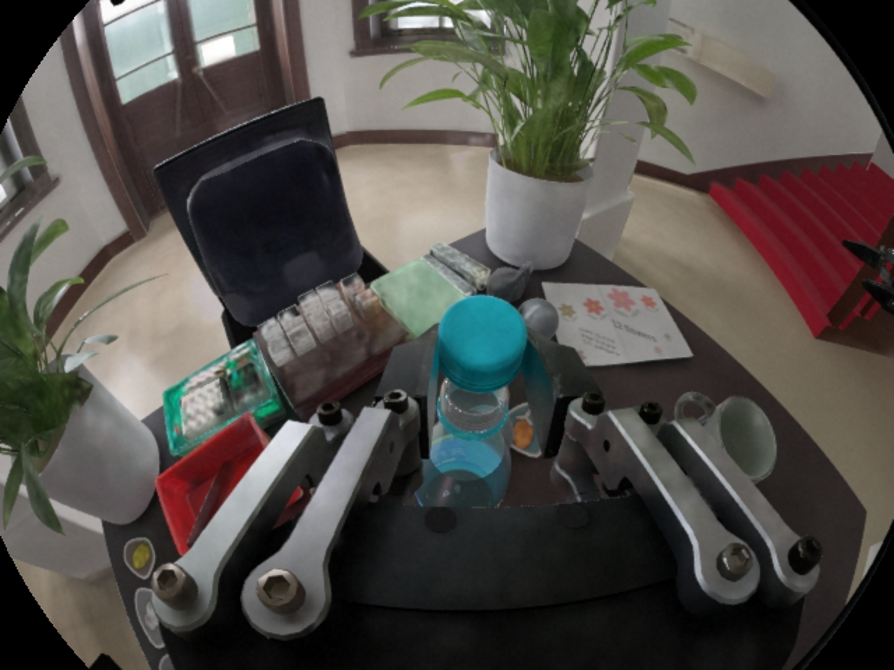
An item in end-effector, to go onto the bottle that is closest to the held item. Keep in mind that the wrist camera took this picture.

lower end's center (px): (480, 353)
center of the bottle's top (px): (476, 388)
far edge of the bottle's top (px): (480, 361)
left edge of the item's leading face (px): (437, 346)
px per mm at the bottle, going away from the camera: 2.3
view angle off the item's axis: 27.4°
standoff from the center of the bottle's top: 7.4 mm
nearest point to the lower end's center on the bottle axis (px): (477, 378)
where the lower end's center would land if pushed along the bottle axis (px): (478, 364)
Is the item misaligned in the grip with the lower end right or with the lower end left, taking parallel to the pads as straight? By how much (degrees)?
right, 0.1°
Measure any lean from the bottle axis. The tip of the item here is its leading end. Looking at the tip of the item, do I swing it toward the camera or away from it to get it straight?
Toward
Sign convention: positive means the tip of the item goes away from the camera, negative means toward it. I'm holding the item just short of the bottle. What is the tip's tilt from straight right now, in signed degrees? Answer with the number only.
8.9
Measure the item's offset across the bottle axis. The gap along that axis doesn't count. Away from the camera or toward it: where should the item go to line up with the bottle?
Toward it
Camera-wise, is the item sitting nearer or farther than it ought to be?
farther
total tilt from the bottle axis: 8.9°
